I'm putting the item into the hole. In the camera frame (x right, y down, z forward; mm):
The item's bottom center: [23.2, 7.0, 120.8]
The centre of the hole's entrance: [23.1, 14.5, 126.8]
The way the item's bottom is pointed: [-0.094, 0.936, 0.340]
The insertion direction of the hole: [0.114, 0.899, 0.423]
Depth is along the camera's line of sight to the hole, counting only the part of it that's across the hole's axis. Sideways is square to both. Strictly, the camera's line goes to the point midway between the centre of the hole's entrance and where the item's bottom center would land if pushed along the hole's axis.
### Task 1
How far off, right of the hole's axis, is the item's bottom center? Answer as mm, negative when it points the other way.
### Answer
+1.5

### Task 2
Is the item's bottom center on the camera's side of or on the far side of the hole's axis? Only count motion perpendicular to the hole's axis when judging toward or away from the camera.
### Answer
camera's side

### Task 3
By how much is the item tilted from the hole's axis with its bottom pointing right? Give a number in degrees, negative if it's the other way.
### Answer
-11.0

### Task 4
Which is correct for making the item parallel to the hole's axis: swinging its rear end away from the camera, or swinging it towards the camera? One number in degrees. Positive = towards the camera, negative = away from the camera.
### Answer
+7.0
